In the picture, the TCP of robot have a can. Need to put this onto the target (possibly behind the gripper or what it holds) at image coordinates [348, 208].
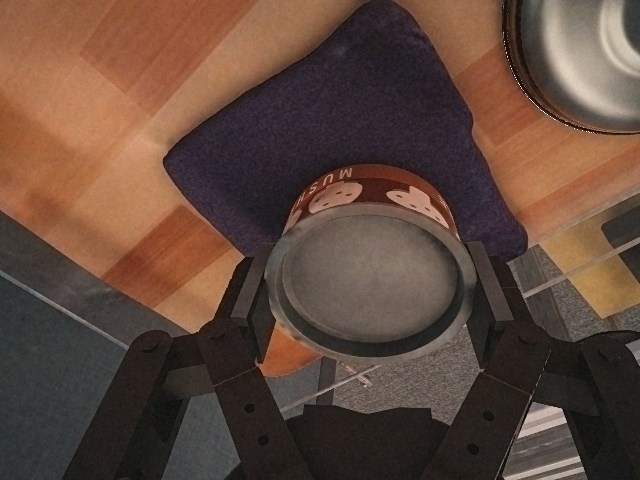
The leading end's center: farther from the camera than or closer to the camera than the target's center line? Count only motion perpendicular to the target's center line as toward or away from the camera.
farther
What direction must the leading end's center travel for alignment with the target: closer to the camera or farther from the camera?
closer
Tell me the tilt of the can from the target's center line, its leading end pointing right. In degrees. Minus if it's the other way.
1
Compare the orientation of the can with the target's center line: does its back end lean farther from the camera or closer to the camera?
closer
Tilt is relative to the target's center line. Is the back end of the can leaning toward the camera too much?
Yes
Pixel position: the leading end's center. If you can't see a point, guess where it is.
(369, 238)
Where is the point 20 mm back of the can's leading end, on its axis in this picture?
(368, 272)
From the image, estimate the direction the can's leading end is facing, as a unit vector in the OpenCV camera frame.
[0.10, -0.57, 0.81]
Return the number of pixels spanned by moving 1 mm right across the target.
2.7
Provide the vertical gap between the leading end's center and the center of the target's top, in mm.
5
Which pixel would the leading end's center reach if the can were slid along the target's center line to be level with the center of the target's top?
(369, 229)
